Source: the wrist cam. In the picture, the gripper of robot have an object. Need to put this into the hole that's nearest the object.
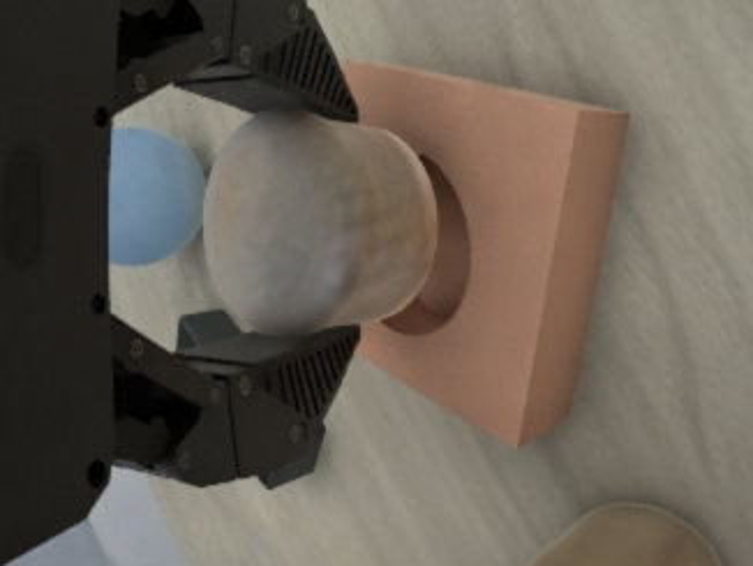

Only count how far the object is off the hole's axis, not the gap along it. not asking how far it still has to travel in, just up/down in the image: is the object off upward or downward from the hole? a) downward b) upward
b
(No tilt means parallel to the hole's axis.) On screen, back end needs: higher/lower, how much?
Lower, 5.0°
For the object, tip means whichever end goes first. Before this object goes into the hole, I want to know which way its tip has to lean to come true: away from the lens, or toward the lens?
Toward the lens
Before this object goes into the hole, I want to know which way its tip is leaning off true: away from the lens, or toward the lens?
Away from the lens
